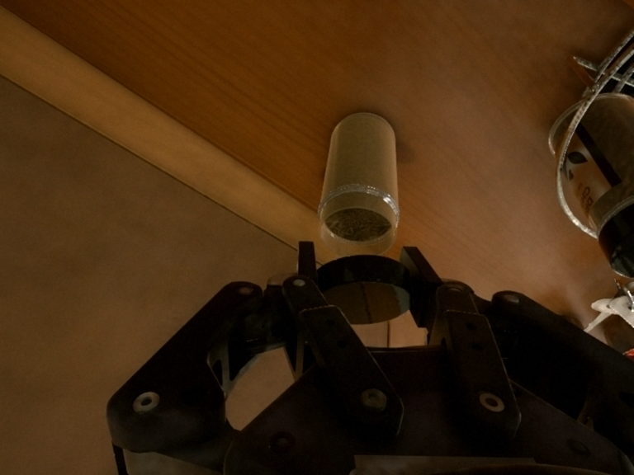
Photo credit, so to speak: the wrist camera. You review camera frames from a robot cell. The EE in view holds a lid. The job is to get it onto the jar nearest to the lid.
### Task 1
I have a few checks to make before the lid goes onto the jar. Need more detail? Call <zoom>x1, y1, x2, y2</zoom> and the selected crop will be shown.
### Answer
<zoom>300, 180, 470, 350</zoom>
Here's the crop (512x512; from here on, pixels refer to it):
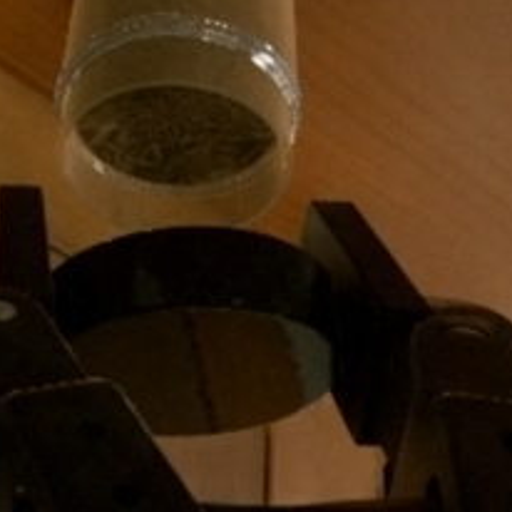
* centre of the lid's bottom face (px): (182, 305)
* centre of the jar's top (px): (172, 166)

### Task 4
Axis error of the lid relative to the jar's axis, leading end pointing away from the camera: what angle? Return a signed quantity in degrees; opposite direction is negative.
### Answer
-7
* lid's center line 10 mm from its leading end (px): (187, 365)
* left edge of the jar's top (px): (55, 160)
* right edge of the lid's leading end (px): (332, 300)
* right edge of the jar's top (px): (292, 173)
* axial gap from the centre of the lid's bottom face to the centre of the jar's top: 29 mm
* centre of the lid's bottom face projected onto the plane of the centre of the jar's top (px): (189, 165)
